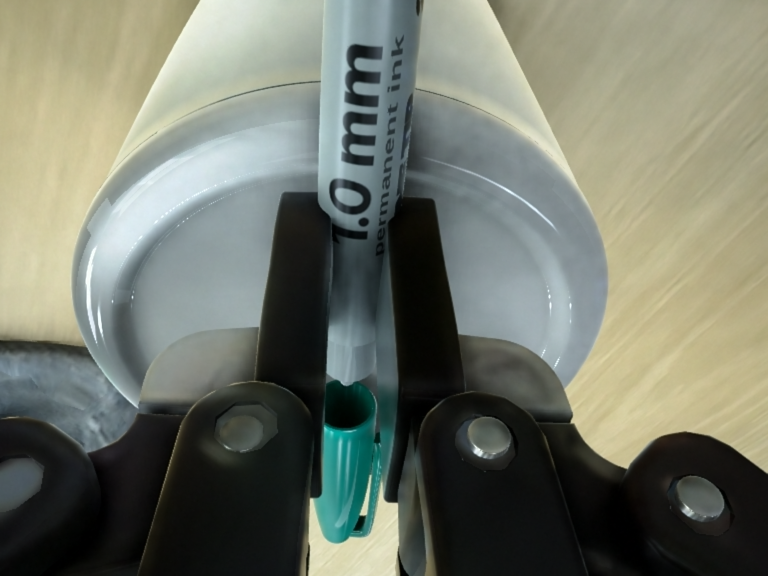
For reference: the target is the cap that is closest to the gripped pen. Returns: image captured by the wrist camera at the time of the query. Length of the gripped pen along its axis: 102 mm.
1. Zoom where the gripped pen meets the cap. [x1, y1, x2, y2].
[220, 230, 440, 450]
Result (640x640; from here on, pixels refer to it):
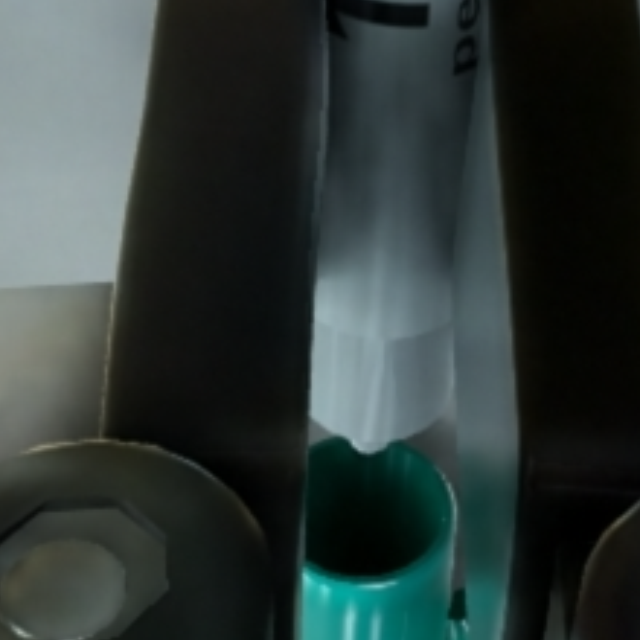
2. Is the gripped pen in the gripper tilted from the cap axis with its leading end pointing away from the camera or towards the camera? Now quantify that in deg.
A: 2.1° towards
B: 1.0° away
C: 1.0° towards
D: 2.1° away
D
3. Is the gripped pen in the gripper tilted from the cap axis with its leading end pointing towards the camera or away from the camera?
Away
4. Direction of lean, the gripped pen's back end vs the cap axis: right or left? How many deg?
Right, 0.5°
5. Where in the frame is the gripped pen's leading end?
[369, 443]
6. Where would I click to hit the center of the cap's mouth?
[361, 506]
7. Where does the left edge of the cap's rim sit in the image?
[276, 502]
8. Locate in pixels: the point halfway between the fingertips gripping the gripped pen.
[395, 52]
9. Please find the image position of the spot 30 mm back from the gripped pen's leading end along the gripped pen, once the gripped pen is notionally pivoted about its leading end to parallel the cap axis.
[389, 82]
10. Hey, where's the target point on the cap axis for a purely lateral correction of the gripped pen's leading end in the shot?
[364, 439]
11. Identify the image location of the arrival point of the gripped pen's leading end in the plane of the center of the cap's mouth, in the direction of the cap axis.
[365, 510]
